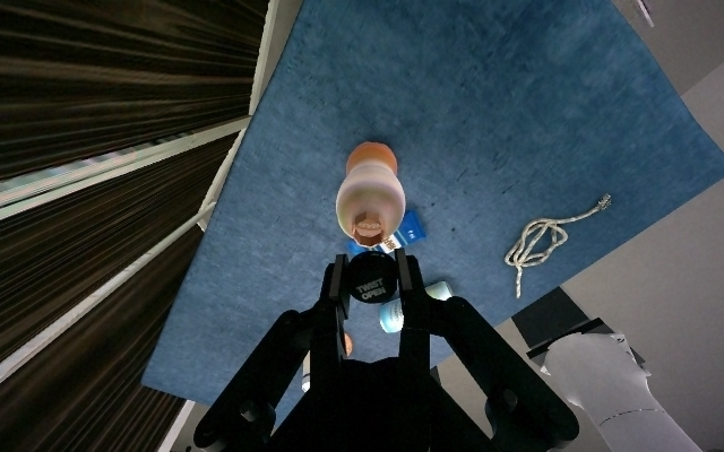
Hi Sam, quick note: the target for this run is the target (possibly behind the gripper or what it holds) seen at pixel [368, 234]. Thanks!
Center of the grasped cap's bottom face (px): (372, 269)
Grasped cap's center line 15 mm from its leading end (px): (372, 286)
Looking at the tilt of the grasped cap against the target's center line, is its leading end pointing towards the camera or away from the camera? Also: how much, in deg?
Towards, 4 degrees
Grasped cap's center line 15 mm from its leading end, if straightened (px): (372, 284)
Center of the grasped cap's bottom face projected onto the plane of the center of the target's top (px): (372, 240)
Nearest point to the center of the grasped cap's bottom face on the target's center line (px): (368, 262)
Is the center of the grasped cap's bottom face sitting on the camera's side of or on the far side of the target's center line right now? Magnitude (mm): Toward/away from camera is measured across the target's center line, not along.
Far side, 5.8 mm
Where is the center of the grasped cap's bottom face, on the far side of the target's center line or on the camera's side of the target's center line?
Far side
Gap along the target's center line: 35.1 mm
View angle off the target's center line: 32 degrees
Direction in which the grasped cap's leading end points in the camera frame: [0.03, -0.56, 0.82]
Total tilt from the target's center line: 4 degrees
